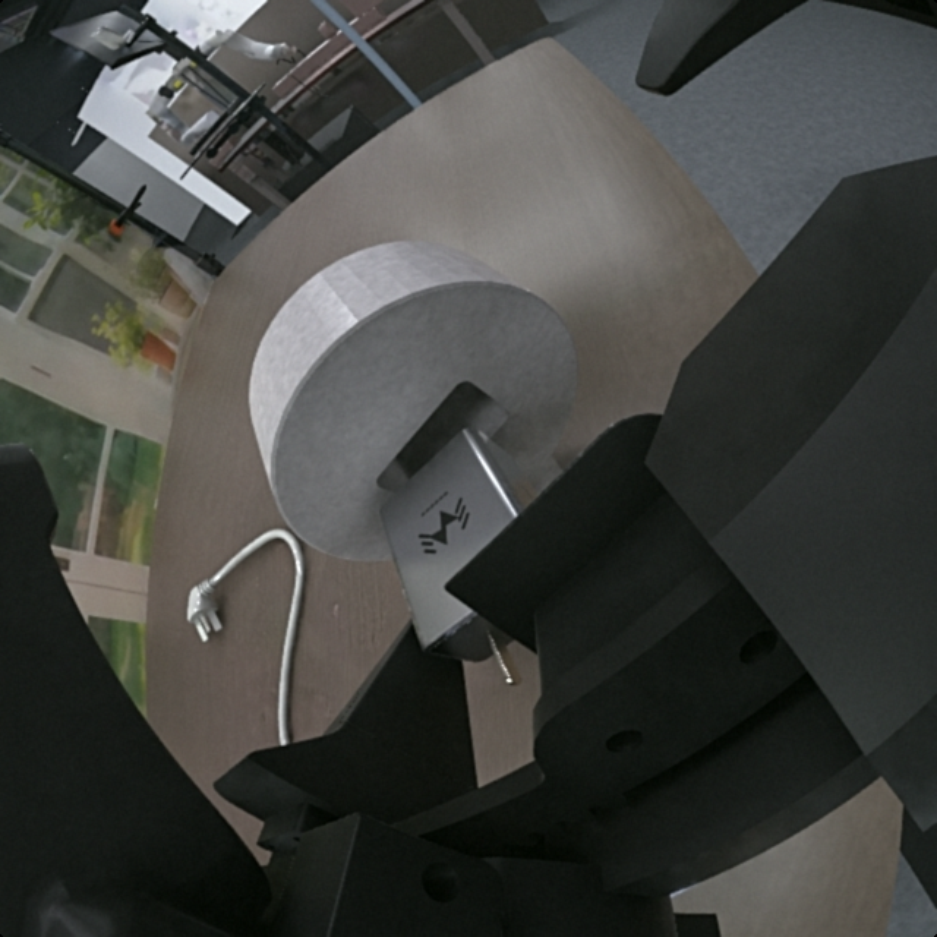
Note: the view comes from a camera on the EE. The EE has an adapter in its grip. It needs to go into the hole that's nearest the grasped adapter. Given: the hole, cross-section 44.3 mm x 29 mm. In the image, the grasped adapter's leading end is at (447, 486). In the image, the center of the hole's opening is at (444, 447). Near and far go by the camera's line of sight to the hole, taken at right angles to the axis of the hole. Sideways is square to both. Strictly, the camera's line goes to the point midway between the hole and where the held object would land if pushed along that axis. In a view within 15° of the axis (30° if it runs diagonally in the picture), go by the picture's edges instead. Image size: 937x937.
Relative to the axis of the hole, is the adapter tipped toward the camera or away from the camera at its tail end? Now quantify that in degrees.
9° toward
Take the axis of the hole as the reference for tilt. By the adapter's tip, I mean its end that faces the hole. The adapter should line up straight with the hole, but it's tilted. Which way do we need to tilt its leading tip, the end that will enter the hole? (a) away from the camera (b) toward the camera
b
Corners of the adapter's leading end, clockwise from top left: (373, 511), (469, 421), (518, 461), (430, 539)
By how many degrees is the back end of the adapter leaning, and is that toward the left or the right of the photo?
7°, toward the left.
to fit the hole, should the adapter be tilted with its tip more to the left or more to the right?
left
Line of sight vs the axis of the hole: 50°
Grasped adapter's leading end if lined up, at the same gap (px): (457, 463)
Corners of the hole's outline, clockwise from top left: (464, 376), (512, 413), (429, 504), (371, 484)
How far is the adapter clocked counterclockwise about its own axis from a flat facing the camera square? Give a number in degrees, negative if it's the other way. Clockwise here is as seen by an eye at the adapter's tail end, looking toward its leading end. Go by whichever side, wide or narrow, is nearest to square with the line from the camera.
24
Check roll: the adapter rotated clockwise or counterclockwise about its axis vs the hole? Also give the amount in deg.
3° clockwise
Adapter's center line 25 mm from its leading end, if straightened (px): (487, 542)
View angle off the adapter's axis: 46°
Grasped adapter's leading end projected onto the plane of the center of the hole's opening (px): (435, 469)
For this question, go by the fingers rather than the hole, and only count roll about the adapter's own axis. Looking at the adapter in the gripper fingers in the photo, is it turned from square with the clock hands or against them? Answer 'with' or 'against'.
with
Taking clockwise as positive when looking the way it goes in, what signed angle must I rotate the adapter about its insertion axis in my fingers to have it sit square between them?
-6°
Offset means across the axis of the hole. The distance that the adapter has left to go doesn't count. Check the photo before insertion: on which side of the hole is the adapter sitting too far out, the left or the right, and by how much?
The left, 7 mm
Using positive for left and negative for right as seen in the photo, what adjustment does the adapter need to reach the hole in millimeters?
-7 mm
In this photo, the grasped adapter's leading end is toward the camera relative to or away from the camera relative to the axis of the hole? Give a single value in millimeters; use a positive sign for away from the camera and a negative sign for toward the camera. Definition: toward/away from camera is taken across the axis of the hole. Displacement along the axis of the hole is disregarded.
7
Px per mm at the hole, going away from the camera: 2.0
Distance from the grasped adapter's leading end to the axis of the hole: 9 mm
